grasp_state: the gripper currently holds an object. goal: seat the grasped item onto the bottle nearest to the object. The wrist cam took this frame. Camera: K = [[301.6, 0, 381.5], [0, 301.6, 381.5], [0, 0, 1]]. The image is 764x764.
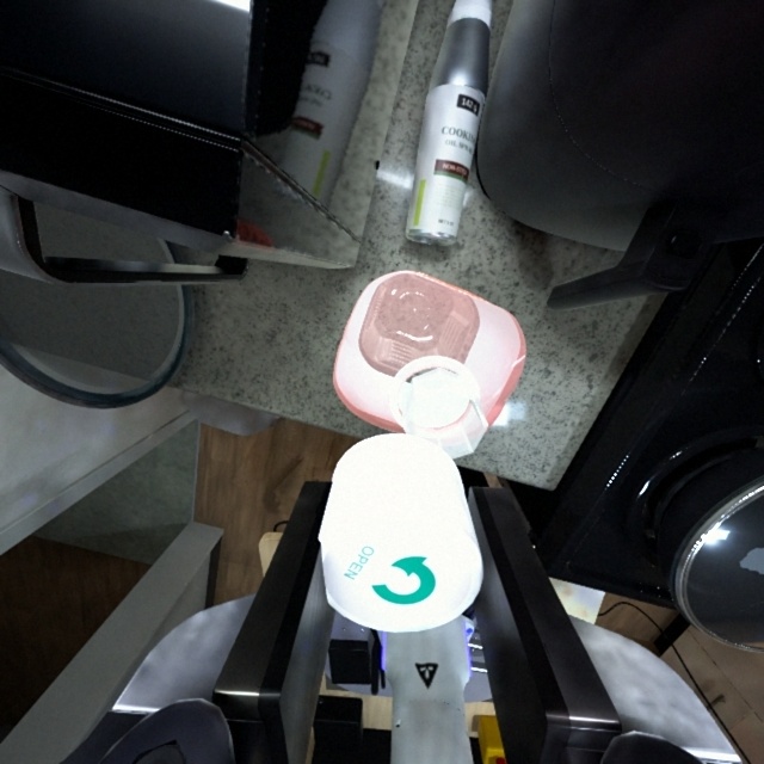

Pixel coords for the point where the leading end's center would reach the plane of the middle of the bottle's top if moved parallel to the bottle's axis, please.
[397, 444]
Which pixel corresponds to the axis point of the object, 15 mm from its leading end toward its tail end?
[395, 539]
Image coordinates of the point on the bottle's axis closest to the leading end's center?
[457, 466]
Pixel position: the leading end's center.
[396, 488]
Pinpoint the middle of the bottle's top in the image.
[445, 425]
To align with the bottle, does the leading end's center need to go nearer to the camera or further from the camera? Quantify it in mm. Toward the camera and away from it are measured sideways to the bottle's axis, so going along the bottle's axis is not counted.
4.7 mm nearer
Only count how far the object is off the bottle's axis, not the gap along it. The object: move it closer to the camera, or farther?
Closer
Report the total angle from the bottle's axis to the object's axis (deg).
0.4
